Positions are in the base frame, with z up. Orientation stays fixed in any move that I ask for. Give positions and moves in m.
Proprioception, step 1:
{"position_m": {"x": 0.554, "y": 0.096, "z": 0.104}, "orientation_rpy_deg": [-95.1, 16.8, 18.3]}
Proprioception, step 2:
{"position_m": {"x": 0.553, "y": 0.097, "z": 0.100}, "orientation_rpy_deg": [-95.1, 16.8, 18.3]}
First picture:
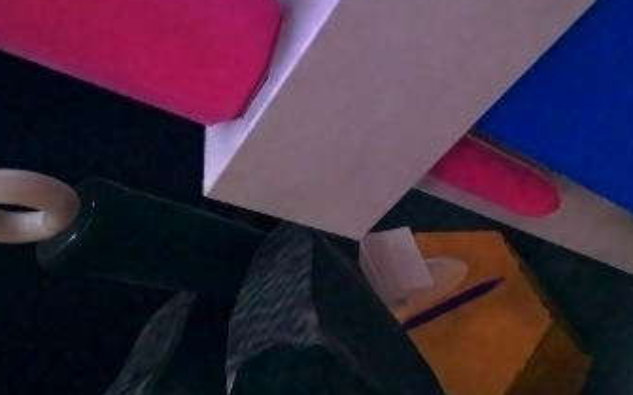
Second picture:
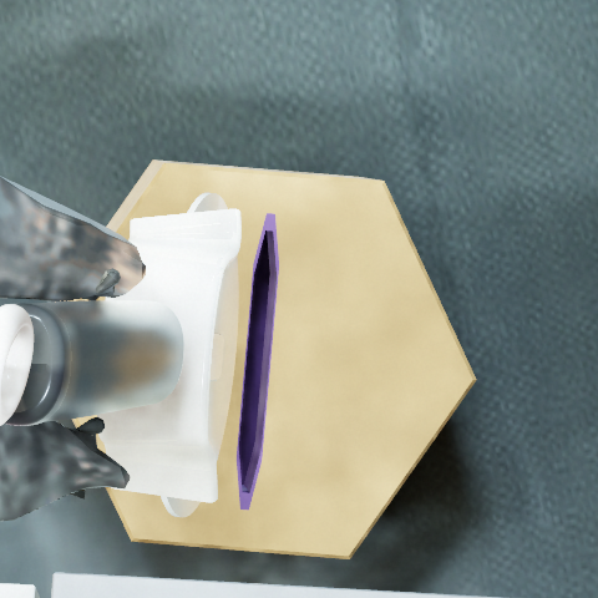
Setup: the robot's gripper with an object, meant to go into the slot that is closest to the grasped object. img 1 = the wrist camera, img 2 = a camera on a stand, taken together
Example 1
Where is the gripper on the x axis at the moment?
0.553

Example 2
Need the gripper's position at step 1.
{"x": 0.554, "y": 0.096, "z": 0.104}

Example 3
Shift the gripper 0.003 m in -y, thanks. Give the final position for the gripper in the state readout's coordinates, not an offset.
{"x": 0.553, "y": 0.094, "z": 0.100}

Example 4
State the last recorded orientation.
[-95.1, 16.8, 18.3]
